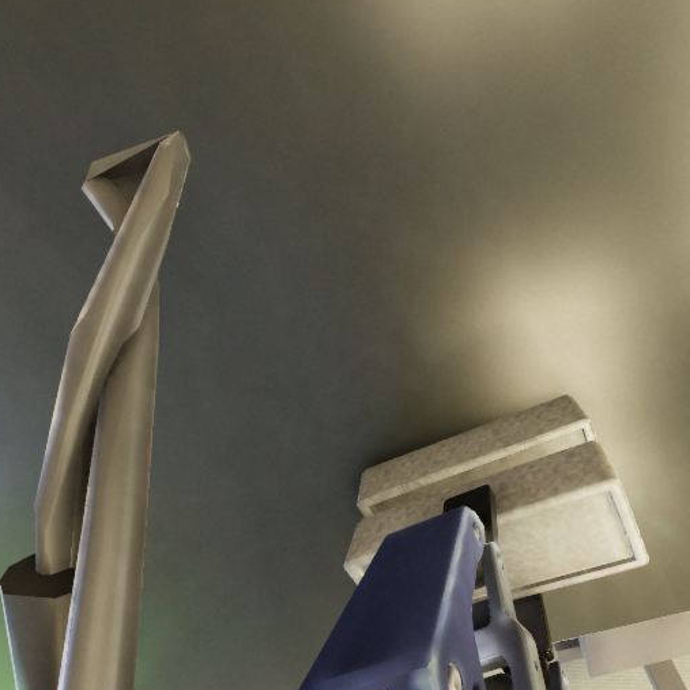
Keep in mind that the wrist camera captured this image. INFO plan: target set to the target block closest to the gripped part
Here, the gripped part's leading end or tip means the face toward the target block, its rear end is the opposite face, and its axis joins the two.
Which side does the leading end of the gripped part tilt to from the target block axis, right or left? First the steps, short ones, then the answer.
Leading end at [489, 515]
10 mm back along its center line: [488, 530]
If it were straight, that would be at [491, 530]
The difference has a component of 3.0 px left
At about 2.11 px/mm, that's 3.0 / 2.11 = 1.4 mm
Its rear end leans asin(1.4 / 10) = 8° that way, so its leading end points right
=> right
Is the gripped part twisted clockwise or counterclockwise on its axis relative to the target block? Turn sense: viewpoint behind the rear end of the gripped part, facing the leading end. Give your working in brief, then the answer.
Across its leading end, its midline runs from [382, 549] to [611, 477]
Matched to the target block, that would run from [379, 543] to [613, 484]
So it's rolled about 4° counterclockwise
=> counterclockwise
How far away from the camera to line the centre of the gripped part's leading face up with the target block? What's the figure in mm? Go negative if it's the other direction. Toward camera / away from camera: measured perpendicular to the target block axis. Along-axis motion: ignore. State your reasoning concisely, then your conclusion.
Leading end at [489, 515], target block at [486, 496]
Gap along the axis ≈ 11.2 mm
Pushed straight on, it lands at [487, 501]
Its miss has a component of 4.3 px away from the camera
Scale that way ≈ 1.53 px/mm
Offset = 4.3 / 1.53 = 2.8 mm
=> -2.8
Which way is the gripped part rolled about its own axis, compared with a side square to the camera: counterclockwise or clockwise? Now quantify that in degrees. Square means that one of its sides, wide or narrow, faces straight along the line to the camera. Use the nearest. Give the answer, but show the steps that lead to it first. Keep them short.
Across its leading end, its midline runs from [382, 549] to [611, 477]
Square to the camera, that would run from [366, 508] to [614, 523]
So it's rolled about 26° counterclockwise
=> counterclockwise, 26°
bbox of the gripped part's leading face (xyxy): [360, 437, 624, 578]
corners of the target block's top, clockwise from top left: [353, 503], [591, 416], [612, 490], [395, 567]
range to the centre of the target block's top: 20.8 cm
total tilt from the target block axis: 8°
